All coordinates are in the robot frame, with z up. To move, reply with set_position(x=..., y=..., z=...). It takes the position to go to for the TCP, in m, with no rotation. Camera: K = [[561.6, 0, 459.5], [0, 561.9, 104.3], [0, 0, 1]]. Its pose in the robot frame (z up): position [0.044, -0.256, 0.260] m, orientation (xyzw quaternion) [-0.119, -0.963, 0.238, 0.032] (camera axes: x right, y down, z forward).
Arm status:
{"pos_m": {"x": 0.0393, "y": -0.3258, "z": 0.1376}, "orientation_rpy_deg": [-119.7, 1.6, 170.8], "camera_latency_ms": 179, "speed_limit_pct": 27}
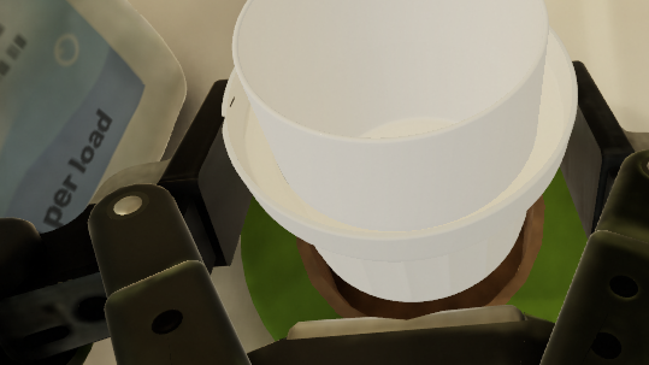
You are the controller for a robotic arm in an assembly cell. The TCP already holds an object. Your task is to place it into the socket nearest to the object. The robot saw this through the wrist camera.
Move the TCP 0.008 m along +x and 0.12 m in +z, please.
set_position(x=0.0473, y=-0.3258, z=0.2576)
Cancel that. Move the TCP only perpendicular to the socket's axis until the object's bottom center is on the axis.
set_position(x=0.0391, y=-0.3258, z=0.1376)
